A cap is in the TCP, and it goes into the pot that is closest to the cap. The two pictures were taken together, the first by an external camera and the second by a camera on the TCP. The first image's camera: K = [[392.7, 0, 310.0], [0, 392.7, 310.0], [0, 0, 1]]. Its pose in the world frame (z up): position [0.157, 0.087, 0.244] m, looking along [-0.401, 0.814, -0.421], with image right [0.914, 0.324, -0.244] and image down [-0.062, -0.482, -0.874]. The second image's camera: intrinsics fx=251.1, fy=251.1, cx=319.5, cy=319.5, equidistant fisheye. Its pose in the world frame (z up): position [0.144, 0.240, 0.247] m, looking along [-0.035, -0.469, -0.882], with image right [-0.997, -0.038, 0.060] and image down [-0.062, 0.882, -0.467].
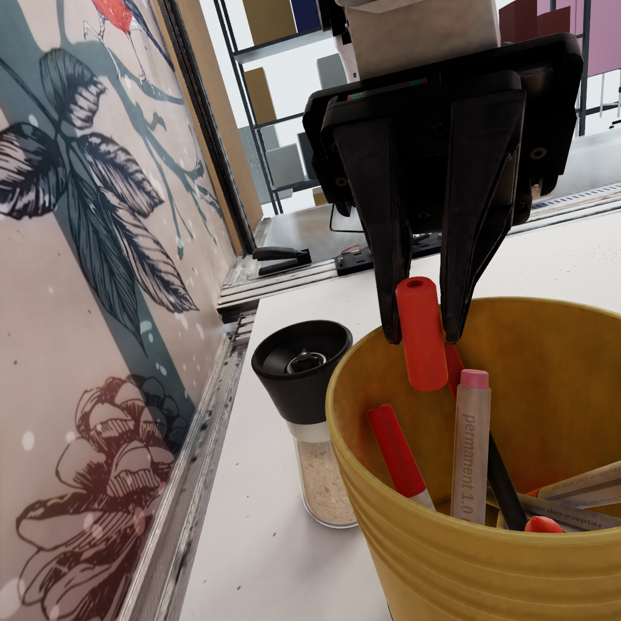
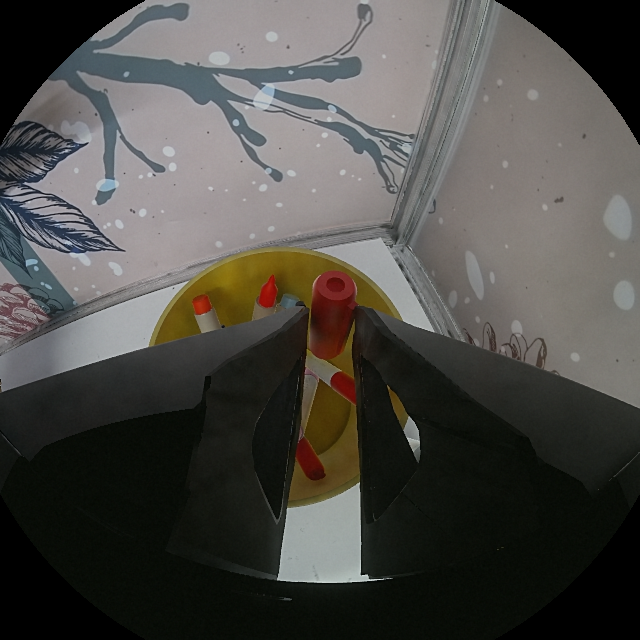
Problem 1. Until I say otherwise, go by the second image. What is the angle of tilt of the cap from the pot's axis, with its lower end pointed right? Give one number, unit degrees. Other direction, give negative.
0.3

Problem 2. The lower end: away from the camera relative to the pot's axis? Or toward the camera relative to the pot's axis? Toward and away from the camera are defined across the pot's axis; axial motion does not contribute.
Away

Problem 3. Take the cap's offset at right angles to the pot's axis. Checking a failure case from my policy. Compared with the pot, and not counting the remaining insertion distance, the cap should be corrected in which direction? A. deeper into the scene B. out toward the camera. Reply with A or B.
B

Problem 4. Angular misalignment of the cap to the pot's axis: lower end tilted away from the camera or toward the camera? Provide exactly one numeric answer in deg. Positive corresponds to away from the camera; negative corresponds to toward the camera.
-2.7
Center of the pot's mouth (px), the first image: (492, 374)
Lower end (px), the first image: (428, 378)
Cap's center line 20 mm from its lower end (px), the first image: (421, 332)
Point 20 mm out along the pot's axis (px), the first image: (489, 325)
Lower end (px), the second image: (325, 344)
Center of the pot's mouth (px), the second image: (272, 355)
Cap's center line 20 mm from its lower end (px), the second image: (329, 318)
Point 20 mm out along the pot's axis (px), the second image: (265, 335)
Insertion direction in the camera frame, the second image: [-0.06, 0.47, 0.88]
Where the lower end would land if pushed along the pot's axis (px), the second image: (325, 346)
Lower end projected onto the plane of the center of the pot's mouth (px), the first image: (429, 383)

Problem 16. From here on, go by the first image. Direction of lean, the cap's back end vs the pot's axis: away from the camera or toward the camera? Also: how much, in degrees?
Toward, 2.7°
